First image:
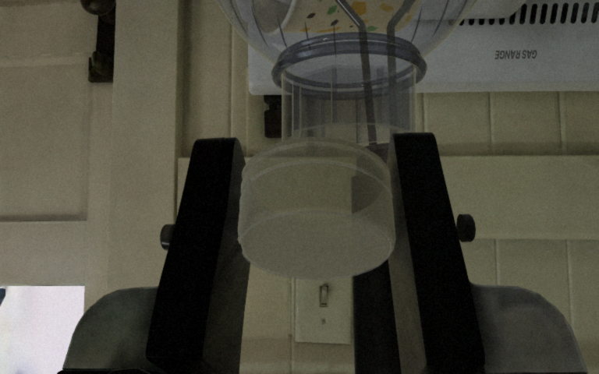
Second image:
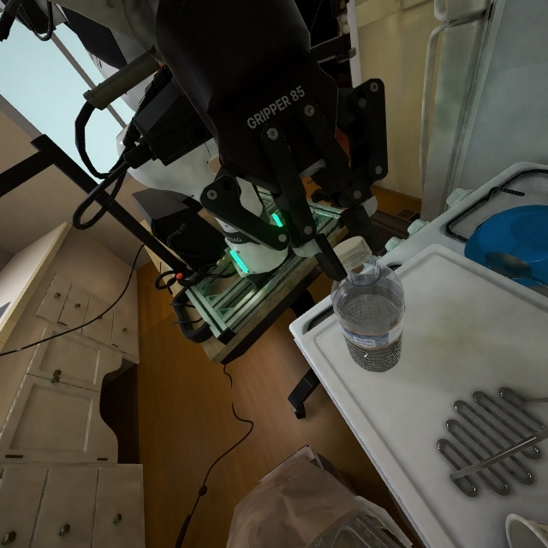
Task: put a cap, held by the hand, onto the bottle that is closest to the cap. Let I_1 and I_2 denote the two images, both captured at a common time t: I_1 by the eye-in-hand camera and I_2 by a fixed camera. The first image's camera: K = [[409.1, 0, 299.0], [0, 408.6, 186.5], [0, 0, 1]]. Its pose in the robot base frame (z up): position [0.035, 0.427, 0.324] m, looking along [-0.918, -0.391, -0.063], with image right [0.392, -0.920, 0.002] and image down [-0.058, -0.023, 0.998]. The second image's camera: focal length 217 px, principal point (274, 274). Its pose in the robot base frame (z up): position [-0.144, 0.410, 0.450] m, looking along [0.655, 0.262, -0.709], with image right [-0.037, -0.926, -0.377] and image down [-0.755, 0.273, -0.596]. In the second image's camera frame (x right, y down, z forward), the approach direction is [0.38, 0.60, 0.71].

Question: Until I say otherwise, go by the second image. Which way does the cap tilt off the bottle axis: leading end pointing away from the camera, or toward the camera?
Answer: Toward

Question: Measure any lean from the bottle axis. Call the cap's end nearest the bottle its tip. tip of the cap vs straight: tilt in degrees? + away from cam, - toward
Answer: -26.1°

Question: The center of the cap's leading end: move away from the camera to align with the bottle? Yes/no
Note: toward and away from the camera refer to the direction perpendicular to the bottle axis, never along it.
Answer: Yes
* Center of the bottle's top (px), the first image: (347, 135)
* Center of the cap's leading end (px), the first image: (315, 186)
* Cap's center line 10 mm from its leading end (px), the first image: (315, 234)
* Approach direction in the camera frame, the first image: [0.00, -1.00, 0.06]
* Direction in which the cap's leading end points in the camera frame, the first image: [0.03, -0.82, 0.57]
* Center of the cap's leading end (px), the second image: (353, 260)
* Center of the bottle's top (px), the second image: (361, 264)
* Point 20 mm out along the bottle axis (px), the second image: (358, 246)
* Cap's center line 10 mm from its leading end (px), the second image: (347, 249)
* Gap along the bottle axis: 10 mm
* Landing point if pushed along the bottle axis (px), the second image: (354, 268)
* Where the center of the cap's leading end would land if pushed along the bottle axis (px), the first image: (315, 135)
